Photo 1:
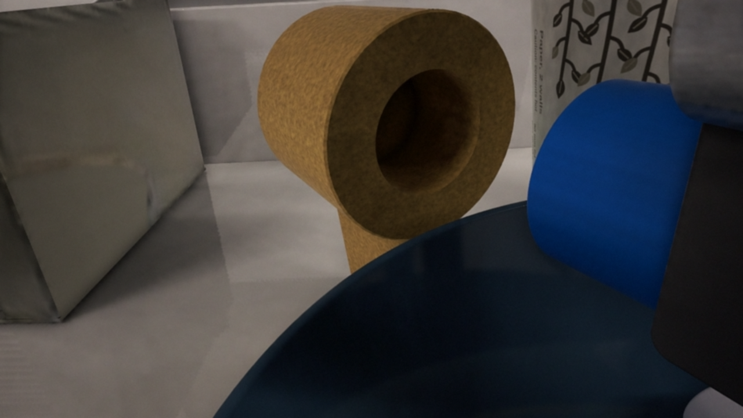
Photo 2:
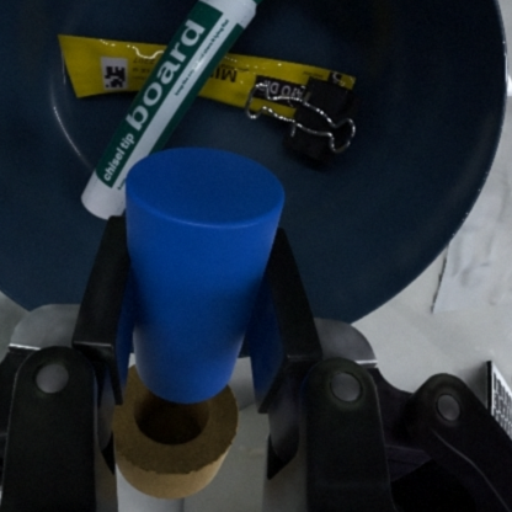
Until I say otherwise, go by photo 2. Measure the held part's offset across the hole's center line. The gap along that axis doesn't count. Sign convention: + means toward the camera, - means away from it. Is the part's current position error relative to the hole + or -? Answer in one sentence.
The error is +.
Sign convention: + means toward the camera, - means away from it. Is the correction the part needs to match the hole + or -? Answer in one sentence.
The correction is -.
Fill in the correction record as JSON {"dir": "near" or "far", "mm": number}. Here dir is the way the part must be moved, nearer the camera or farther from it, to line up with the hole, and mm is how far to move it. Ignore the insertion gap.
{"dir": "far", "mm": 5}
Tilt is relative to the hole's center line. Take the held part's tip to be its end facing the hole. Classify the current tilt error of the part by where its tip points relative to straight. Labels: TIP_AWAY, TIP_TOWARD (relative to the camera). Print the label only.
TIP_AWAY
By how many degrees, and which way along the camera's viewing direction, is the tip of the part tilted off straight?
2° away from the camera
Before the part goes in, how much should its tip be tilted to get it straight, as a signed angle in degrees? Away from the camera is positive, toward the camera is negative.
-2°
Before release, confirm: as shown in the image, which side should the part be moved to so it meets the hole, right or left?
Left
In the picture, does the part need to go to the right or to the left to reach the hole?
It needs to go to the left.
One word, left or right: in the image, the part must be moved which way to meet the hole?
left
